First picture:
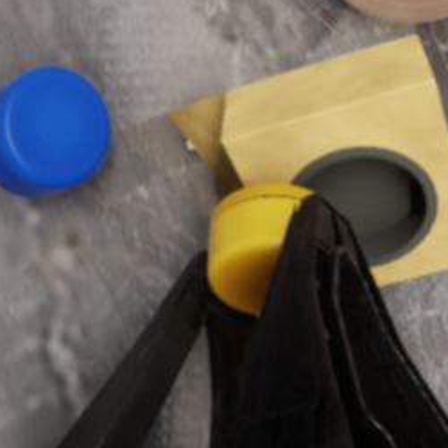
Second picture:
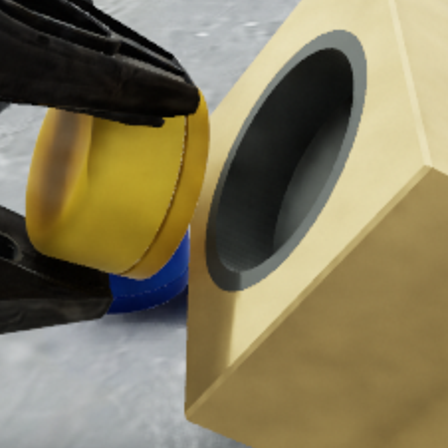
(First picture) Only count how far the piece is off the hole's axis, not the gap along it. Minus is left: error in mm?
-20.7 mm

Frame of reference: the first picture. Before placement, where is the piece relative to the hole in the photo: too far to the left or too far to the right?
It's too far to the left.

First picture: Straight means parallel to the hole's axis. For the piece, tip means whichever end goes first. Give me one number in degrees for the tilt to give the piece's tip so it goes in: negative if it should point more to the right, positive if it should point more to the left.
+1.7°

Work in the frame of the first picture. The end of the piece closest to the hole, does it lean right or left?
It leans right.

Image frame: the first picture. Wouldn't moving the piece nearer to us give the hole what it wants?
No

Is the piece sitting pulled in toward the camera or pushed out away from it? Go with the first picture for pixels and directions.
Pulled in toward the camera, 3.9 mm.

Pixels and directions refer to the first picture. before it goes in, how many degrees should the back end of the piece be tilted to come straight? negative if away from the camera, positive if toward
+10.2°

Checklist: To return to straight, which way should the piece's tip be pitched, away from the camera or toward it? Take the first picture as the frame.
The tip should be pitched 10.2° away from the camera.

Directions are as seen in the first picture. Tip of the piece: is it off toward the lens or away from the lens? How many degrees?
Toward the lens, 10.2°
